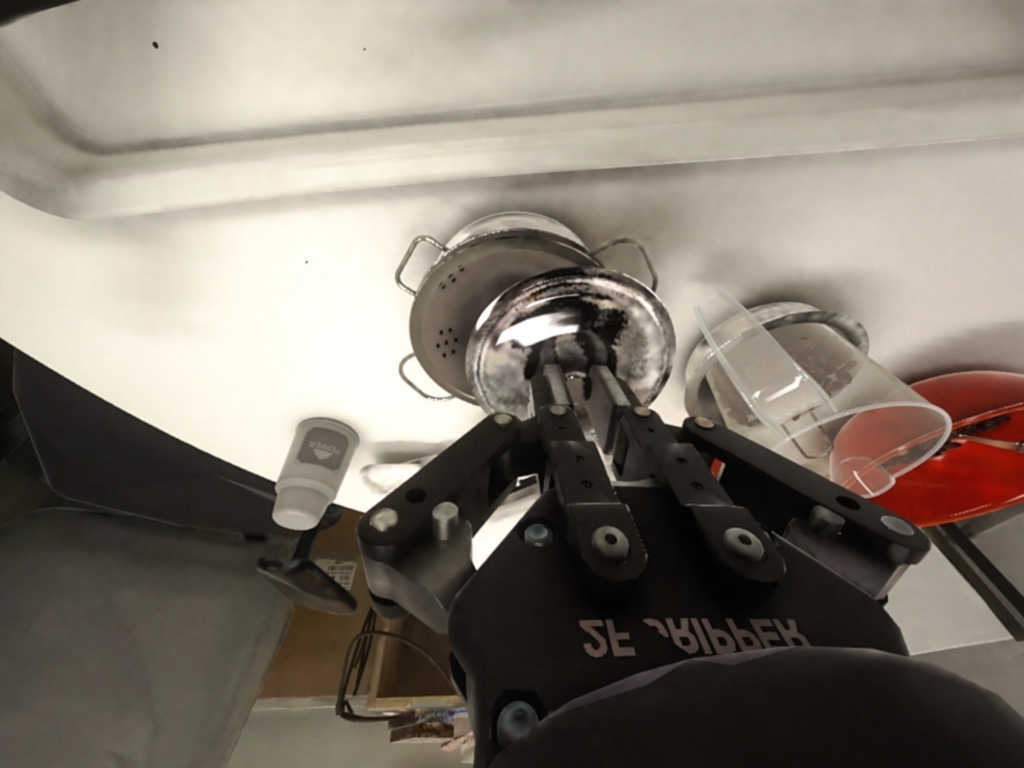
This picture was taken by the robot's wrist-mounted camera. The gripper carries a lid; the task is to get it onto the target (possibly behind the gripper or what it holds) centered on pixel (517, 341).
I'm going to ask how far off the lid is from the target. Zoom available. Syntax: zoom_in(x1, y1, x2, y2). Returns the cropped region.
zoom_in(290, 100, 810, 620)
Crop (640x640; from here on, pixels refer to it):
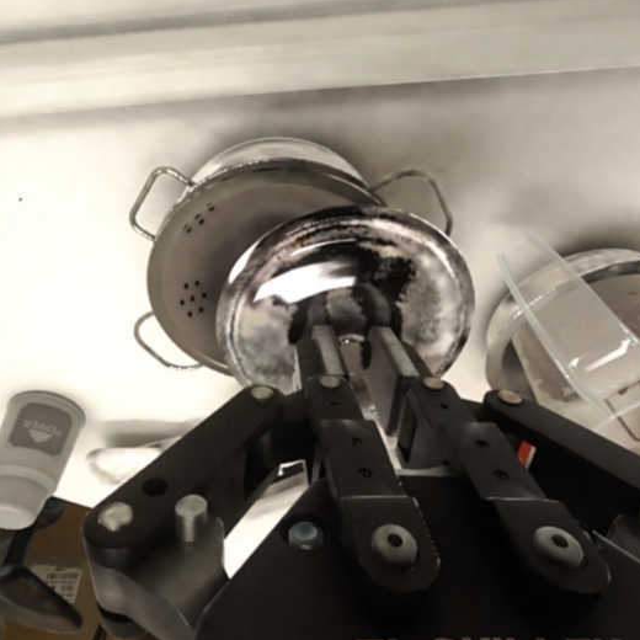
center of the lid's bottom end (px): (343, 329)
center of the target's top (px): (279, 297)
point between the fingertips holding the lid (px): (346, 351)
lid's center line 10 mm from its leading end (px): (347, 344)
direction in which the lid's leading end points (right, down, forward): [-0.02, -0.60, 0.80]
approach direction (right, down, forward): [-0.03, -0.70, 0.71]
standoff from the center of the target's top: 10 mm
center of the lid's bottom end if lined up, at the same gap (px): (280, 313)
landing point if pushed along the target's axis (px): (340, 312)
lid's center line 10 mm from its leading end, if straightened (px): (347, 347)
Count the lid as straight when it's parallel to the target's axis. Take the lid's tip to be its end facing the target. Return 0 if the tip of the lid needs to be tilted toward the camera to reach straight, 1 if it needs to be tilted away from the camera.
0
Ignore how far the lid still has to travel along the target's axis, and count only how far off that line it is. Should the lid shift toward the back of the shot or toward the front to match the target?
Toward the front
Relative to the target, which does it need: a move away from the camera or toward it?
toward
